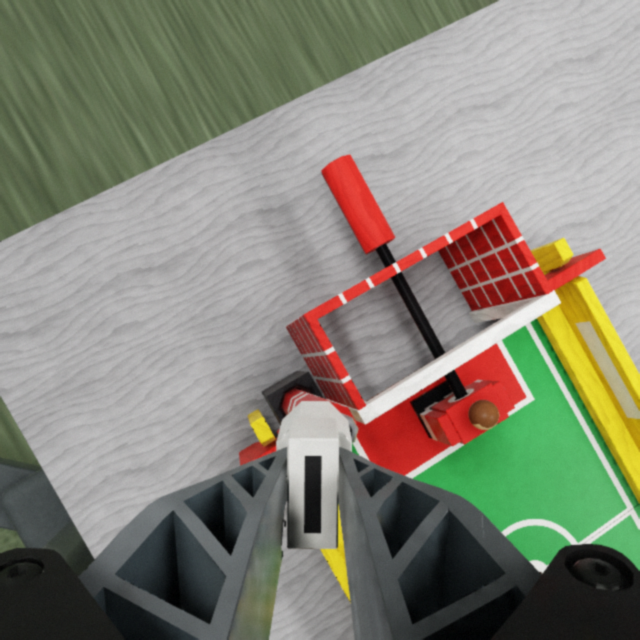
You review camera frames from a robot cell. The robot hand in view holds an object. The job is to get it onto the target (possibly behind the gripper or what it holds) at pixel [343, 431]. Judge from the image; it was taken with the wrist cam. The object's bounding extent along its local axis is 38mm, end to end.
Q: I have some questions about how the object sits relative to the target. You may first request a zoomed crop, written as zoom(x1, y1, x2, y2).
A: zoom(220, 340, 380, 500)
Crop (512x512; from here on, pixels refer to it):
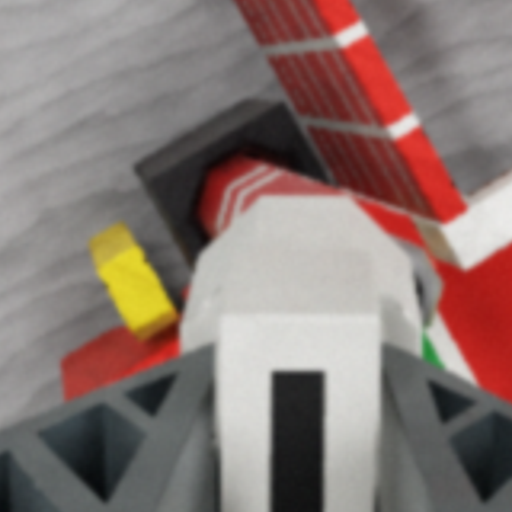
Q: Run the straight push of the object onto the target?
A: No. Tilt the object's tail end 9° right and 9° up in the image, pivoting on its leading end. Move the object 7.5 mm right. Then guide it straight on.
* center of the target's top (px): (396, 294)
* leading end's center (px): (304, 298)
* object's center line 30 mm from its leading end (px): (299, 441)
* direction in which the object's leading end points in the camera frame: [0.00, -0.08, 1.00]
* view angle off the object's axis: 16°
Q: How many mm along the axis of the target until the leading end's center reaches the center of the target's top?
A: Unclear when looking along the axis: roughly 0 to 15 mm. A look from the side would help.
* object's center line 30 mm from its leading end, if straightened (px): (379, 359)
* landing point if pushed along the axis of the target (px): (300, 295)
